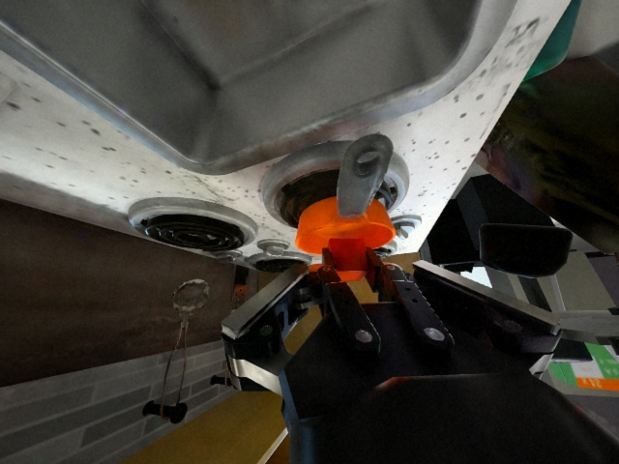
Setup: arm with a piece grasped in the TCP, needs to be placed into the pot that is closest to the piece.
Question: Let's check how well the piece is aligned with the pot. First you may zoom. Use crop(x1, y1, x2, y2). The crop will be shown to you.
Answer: crop(260, 140, 450, 330)
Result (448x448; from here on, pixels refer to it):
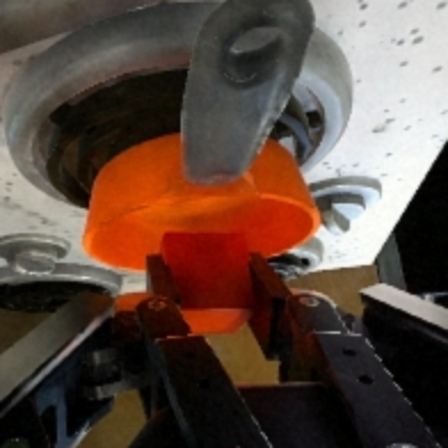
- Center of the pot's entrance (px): (198, 241)
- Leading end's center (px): (197, 248)
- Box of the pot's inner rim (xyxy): [90, 196, 312, 270]
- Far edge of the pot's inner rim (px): (201, 269)
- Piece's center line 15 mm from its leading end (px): (201, 285)
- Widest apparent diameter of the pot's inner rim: 224 px
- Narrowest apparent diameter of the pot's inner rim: 70 px
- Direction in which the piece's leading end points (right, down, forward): [-0.01, -0.87, 0.50]
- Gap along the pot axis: 2.9 mm
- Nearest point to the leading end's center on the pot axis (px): (198, 248)
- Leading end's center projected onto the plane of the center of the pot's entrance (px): (196, 241)
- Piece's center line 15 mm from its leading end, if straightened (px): (201, 287)
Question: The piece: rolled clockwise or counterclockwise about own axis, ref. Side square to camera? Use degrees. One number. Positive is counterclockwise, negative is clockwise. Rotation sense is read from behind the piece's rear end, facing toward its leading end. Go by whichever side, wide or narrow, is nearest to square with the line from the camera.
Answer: -14
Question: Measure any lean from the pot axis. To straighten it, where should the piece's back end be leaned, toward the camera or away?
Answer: It should be leaned away from the camera.
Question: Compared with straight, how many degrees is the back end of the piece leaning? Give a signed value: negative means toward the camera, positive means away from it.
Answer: -8°
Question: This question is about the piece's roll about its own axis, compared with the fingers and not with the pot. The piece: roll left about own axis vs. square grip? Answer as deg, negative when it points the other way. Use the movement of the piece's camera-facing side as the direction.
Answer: -3
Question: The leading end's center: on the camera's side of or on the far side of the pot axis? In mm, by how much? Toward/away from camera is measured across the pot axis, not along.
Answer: Hard to tell from this view: somewhere between 4.0 mm to the camera's side and 8.0 mm to the far side. A closer look or another angle would help.
